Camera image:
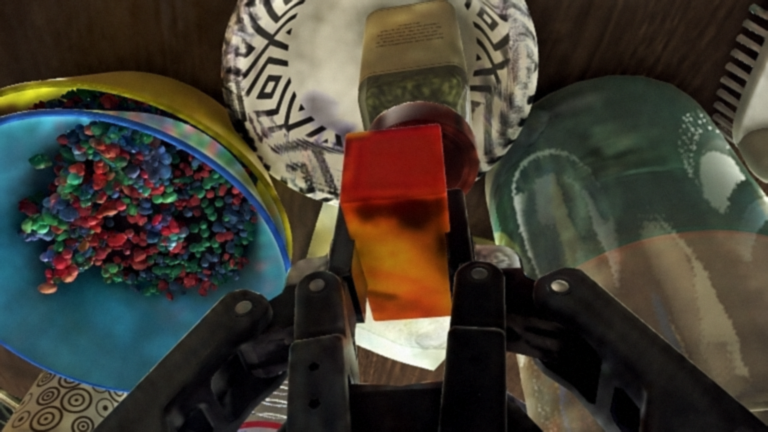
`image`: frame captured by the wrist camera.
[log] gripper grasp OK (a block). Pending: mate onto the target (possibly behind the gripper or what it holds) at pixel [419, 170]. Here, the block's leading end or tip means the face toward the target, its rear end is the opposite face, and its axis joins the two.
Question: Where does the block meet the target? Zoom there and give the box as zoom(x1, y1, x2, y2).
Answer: zoom(260, 30, 520, 290)
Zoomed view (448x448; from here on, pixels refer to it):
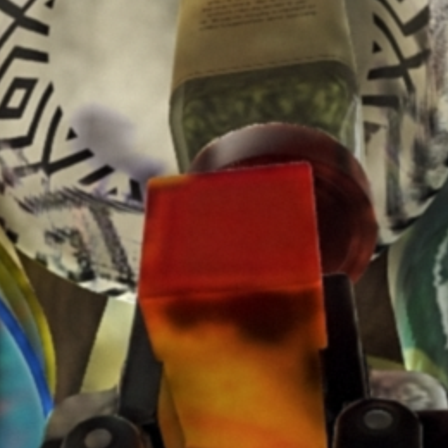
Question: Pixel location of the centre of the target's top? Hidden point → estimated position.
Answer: (275, 241)
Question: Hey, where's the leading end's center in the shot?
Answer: (247, 287)
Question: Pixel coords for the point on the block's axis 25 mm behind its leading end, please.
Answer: (249, 388)
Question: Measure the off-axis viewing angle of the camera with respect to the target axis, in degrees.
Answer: 37°
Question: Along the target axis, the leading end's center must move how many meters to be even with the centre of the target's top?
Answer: 0.0234 m
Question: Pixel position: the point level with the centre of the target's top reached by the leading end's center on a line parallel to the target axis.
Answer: (247, 216)
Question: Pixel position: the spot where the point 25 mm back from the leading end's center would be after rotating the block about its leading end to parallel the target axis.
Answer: (247, 379)
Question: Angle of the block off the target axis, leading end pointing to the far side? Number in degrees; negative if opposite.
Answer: -5
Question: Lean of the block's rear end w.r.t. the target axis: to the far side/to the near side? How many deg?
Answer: Far side, 5°
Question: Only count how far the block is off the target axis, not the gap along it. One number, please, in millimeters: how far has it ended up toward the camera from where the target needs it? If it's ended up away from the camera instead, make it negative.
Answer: +6.8 mm
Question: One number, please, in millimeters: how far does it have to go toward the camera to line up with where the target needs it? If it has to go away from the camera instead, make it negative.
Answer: -6.8 mm
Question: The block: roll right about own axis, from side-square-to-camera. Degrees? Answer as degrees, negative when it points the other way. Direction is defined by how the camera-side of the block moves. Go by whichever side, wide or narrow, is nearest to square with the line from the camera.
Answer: -6
